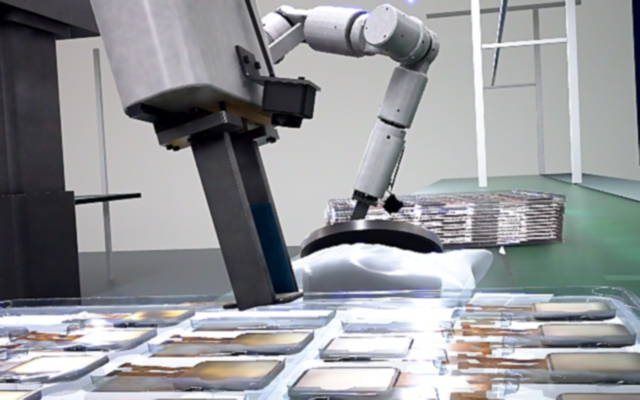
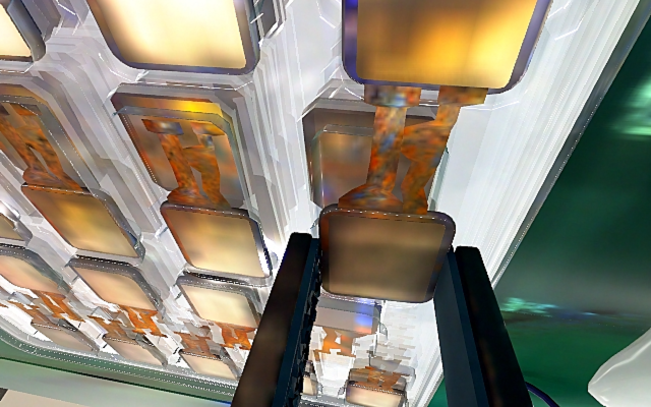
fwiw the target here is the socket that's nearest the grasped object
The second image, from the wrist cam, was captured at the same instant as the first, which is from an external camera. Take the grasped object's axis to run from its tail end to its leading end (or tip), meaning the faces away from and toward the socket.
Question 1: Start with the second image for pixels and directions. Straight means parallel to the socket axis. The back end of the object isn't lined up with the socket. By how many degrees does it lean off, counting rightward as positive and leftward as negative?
+3°

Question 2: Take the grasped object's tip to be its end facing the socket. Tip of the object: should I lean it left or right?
Right.

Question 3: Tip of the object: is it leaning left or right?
Left.

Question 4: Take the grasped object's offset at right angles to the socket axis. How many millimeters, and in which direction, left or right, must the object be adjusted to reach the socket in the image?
3.6 mm, left

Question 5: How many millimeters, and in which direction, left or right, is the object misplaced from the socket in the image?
3.6 mm, right

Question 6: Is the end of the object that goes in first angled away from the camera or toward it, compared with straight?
away

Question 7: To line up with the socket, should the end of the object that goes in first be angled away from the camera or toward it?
toward

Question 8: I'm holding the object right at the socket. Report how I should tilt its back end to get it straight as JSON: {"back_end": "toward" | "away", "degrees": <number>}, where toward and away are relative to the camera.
{"back_end": "away", "degrees": 5}
